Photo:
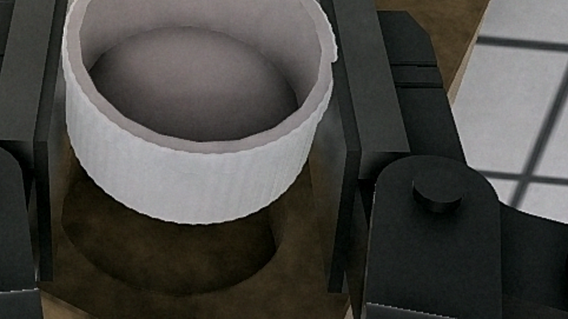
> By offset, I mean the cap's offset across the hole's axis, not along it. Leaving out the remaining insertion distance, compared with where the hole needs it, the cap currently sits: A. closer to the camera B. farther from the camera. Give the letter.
A
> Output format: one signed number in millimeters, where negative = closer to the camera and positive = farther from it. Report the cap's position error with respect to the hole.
-1.9
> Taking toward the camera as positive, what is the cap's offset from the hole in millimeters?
1.9 mm
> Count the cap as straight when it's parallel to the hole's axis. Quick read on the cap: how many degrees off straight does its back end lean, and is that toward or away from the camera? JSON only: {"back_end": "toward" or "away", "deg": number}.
{"back_end": "toward", "deg": 8.2}
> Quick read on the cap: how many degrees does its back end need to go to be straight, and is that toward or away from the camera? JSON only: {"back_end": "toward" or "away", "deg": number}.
{"back_end": "away", "deg": 8.2}
